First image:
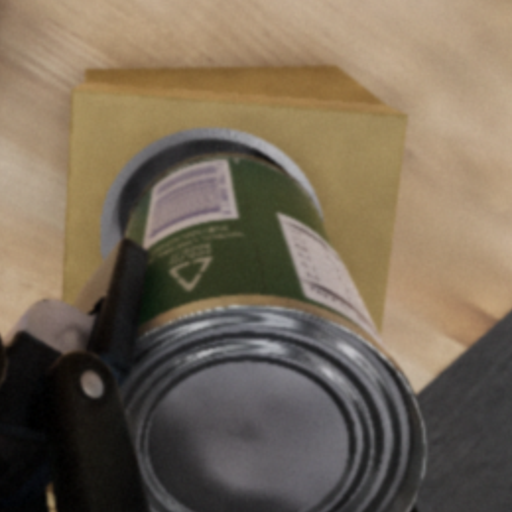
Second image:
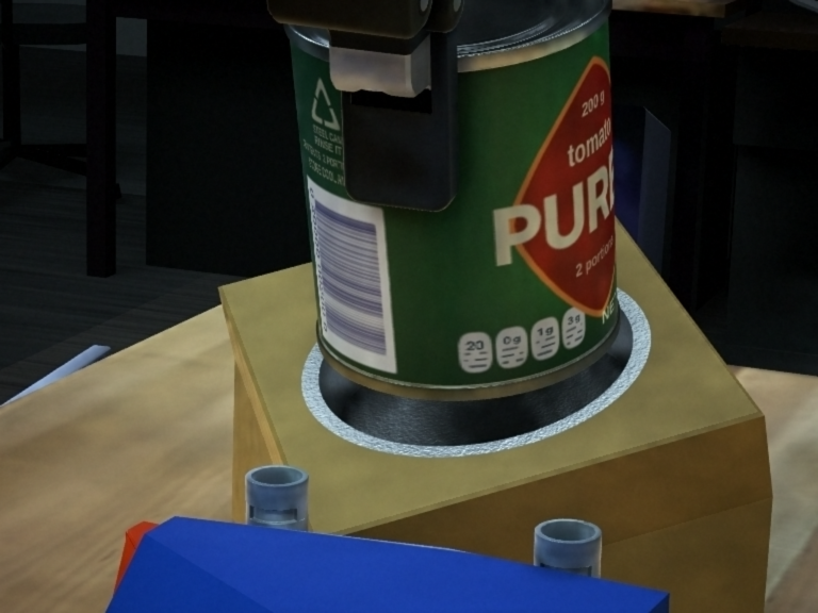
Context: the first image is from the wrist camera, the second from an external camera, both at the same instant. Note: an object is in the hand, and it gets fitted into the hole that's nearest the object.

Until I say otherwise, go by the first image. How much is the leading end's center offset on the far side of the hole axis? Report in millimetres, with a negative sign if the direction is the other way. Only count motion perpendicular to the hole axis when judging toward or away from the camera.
1.0

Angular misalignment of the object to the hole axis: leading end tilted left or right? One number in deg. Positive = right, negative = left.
-1

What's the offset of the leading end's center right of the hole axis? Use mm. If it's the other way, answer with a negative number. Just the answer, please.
4.3

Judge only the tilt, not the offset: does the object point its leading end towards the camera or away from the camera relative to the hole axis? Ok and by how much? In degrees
6° towards

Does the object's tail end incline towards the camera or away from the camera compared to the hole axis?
away

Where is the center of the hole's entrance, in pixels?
(210, 237)

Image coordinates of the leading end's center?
(223, 246)

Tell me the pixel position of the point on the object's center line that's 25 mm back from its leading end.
(229, 293)

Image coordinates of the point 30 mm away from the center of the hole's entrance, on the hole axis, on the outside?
(211, 282)

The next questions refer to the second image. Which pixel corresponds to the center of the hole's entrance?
(474, 354)

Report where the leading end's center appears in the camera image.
(468, 326)

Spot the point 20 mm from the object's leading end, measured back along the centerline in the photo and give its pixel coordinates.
(462, 244)

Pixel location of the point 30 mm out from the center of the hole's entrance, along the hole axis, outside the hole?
(453, 235)

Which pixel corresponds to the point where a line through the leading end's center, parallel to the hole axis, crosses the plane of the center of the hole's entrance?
(471, 344)

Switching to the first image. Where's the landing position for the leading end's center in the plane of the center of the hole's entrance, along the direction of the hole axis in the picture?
(223, 240)
